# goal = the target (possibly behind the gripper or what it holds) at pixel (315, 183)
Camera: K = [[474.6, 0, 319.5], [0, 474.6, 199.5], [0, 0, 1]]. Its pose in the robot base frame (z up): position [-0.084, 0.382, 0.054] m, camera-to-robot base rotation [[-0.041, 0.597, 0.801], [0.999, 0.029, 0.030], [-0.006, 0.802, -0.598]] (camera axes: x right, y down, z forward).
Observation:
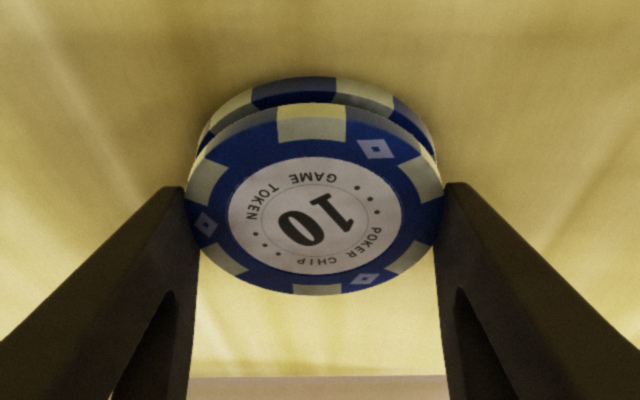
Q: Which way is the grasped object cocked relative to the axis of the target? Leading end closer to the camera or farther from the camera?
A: Farther
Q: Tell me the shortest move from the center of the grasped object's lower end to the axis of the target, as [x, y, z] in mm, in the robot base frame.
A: [0.7, 0.1, 0.0]
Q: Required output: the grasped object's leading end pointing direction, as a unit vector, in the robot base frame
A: [0.14, 0.00, -0.99]
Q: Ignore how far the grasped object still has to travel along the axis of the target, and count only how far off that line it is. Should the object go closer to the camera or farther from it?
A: Farther
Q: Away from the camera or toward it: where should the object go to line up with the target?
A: Away from it
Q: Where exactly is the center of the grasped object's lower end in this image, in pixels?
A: (315, 208)
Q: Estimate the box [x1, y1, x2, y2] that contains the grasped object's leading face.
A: [187, 101, 441, 281]
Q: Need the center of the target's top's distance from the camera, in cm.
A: 8.0 cm
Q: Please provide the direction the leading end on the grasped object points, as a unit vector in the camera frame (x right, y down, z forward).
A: [0.00, -0.71, 0.71]
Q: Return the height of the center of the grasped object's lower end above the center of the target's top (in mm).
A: 6 mm
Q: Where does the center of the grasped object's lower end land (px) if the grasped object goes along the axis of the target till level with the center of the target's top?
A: (315, 181)
